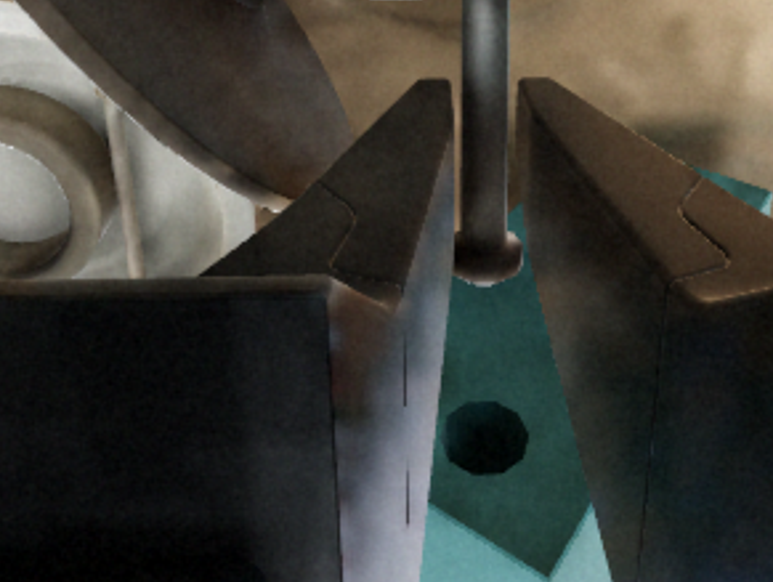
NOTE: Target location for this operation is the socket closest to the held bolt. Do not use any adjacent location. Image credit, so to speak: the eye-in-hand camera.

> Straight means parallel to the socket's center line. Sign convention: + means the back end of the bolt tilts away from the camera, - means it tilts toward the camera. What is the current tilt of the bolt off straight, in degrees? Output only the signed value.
+12
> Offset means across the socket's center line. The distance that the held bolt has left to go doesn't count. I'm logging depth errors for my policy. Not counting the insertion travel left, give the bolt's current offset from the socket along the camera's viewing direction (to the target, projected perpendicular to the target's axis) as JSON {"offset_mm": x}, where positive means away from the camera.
{"offset_mm": -4}
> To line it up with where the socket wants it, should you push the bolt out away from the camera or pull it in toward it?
Push out
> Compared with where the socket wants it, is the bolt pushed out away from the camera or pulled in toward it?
Pulled in
